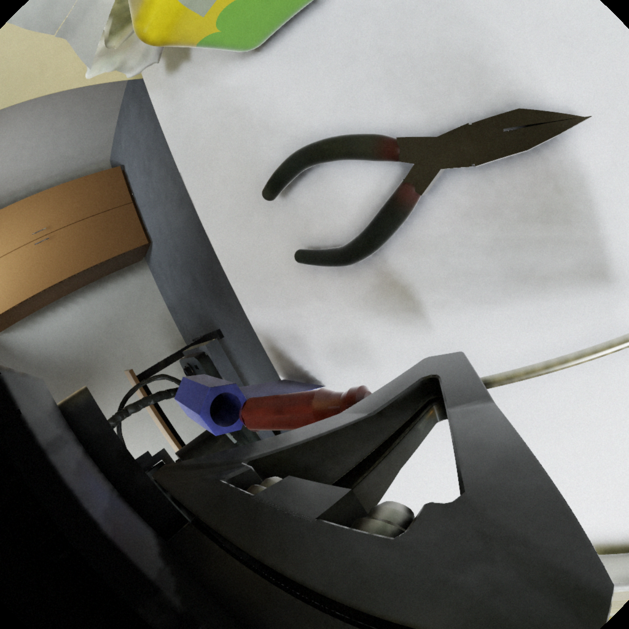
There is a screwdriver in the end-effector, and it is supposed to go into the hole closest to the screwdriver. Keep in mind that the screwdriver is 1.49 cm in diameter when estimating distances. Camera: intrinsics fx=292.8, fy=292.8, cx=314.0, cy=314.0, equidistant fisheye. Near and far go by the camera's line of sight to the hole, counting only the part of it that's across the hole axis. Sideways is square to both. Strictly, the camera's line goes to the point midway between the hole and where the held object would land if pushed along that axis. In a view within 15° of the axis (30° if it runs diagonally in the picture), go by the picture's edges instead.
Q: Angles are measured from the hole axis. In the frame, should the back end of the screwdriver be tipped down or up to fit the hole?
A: down

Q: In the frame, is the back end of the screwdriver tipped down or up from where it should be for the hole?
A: up

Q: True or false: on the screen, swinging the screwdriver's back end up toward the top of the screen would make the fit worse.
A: True

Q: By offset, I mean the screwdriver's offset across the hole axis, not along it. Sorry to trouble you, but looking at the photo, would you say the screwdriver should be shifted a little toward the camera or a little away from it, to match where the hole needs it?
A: toward

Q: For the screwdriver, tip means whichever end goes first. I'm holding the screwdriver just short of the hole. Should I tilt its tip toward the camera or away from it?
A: Away from the camera.

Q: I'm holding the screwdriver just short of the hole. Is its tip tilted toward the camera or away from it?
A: Toward the camera.

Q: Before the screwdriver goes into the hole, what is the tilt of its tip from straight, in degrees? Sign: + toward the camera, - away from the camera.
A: +2.7°
